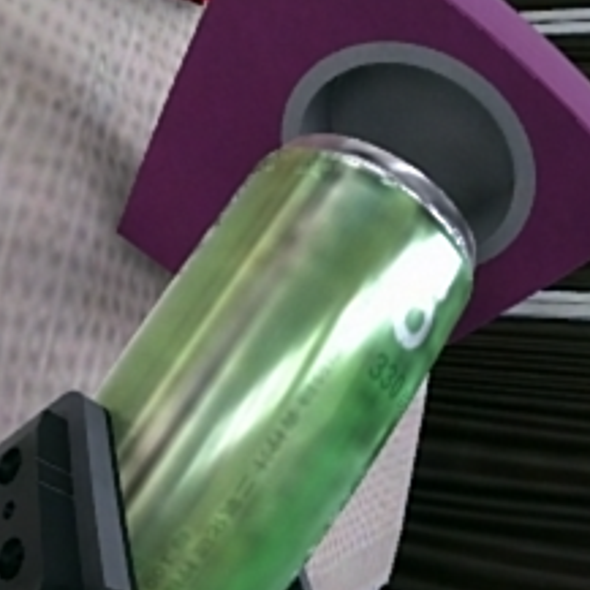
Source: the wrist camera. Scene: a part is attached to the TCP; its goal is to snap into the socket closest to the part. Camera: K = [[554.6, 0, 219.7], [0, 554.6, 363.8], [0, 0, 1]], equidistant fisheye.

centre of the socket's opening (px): (402, 168)
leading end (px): (376, 211)
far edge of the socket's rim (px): (362, 240)
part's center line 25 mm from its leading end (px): (320, 298)
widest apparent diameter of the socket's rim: 227 px
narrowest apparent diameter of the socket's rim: 182 px
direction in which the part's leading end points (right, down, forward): [0.56, -0.82, 0.08]
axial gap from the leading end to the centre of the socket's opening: 20.7 mm
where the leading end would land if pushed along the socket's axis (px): (401, 167)
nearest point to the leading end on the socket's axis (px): (378, 212)
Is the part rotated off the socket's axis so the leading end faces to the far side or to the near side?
near side
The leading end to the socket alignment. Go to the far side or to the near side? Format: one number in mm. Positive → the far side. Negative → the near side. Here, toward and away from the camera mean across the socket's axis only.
0.1
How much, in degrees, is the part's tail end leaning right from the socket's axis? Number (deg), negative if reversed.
-3
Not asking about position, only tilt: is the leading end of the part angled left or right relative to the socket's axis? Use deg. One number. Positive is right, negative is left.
3
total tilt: 24°
